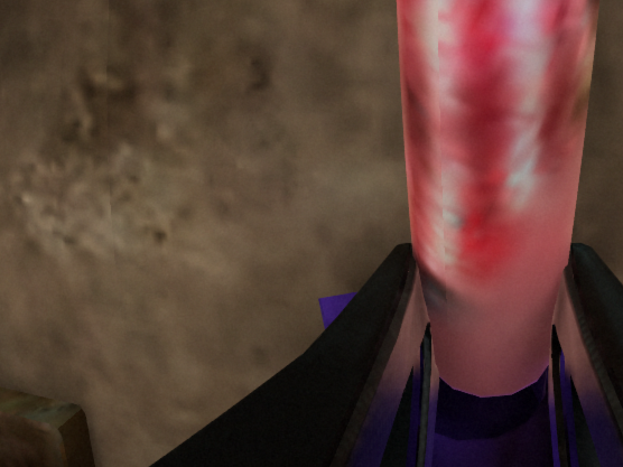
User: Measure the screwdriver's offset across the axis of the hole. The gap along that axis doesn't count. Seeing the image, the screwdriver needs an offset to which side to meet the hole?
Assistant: The left
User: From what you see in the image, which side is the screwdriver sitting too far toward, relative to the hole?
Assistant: The right
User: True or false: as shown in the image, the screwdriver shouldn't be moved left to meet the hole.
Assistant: False
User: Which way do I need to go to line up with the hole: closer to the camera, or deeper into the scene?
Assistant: Closer to the camera.
